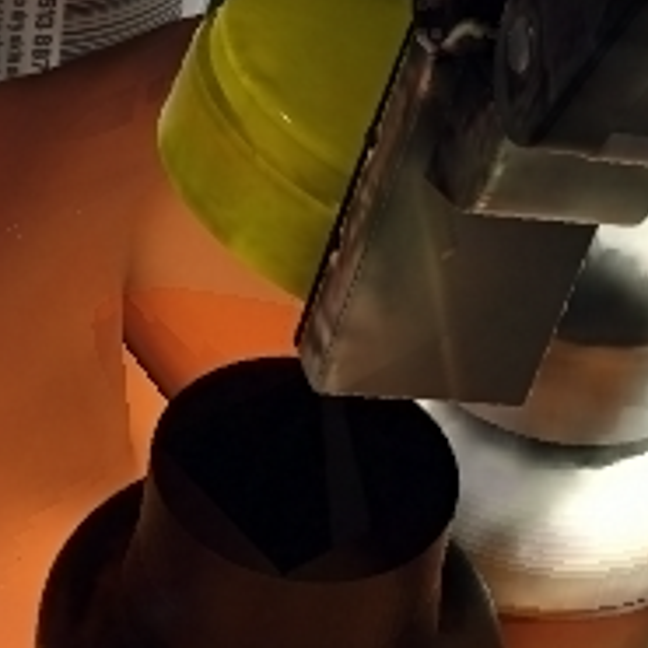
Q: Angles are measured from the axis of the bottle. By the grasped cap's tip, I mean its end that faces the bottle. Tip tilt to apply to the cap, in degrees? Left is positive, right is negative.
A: -16°
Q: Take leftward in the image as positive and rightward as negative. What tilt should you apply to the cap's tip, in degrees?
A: -16°
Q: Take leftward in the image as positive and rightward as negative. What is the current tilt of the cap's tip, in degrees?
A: 16°
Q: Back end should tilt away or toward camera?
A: toward
